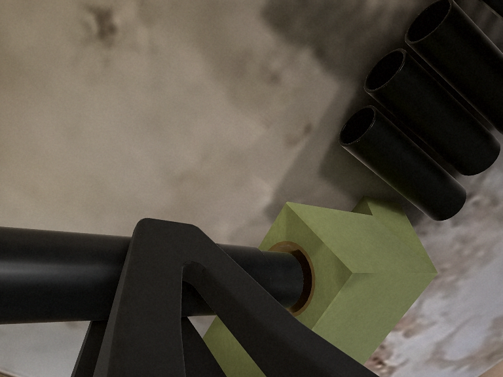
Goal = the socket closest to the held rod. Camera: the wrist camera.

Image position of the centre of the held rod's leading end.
[284, 280]
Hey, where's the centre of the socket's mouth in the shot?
[285, 278]
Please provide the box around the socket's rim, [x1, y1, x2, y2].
[261, 244, 311, 313]
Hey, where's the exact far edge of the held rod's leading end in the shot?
[265, 280]
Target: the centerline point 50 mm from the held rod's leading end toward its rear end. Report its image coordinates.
[110, 276]
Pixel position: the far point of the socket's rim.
[261, 279]
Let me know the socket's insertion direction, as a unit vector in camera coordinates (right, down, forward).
[0.72, 0.13, 0.68]
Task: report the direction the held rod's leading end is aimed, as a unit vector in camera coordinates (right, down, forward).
[0.77, 0.14, 0.62]
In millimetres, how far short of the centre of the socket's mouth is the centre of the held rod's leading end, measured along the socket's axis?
8 mm
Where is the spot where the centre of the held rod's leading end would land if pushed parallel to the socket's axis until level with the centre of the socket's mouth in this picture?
[302, 279]
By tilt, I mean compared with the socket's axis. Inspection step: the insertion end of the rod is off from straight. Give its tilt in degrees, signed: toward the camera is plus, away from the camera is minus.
4°
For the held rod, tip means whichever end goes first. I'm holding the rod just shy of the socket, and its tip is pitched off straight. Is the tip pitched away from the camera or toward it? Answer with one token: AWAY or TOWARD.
TOWARD
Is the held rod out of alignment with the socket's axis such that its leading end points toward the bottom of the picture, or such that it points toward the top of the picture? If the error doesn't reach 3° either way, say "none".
none
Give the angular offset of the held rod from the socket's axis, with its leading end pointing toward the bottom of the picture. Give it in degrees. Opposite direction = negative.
+1
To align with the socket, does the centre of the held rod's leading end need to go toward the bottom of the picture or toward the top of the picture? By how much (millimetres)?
0 mm
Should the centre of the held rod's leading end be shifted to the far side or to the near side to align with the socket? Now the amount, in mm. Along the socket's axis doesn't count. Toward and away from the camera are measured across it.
Far side, 7 mm
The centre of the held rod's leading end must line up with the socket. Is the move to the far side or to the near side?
Far side
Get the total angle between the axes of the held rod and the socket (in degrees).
5°
